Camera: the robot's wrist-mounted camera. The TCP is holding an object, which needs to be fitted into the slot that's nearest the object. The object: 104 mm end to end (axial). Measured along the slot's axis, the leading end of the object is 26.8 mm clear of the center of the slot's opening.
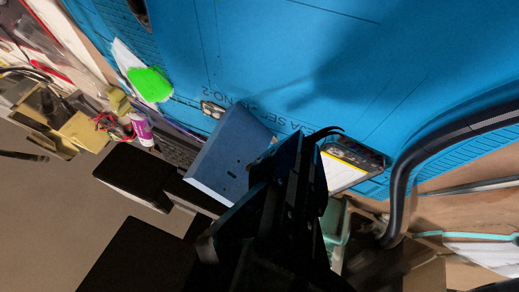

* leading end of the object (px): (247, 170)
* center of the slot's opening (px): (231, 174)
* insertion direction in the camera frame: [-0.62, 0.18, 0.76]
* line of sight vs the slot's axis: 31 deg
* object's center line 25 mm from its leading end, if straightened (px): (262, 167)
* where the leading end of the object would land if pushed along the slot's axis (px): (233, 172)
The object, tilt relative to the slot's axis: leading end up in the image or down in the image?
down
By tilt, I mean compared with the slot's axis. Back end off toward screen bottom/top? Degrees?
Toward screen top, 11°
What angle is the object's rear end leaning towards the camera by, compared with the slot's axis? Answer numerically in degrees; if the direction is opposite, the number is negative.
-4
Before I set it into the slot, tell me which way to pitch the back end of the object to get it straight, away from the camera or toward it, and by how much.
Toward the camera by 4°
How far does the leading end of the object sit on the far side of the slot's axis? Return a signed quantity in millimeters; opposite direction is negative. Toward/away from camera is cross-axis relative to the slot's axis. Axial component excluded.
2.6
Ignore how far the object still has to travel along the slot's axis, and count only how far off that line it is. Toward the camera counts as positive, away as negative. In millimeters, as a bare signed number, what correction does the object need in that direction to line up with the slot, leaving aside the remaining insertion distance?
2.6
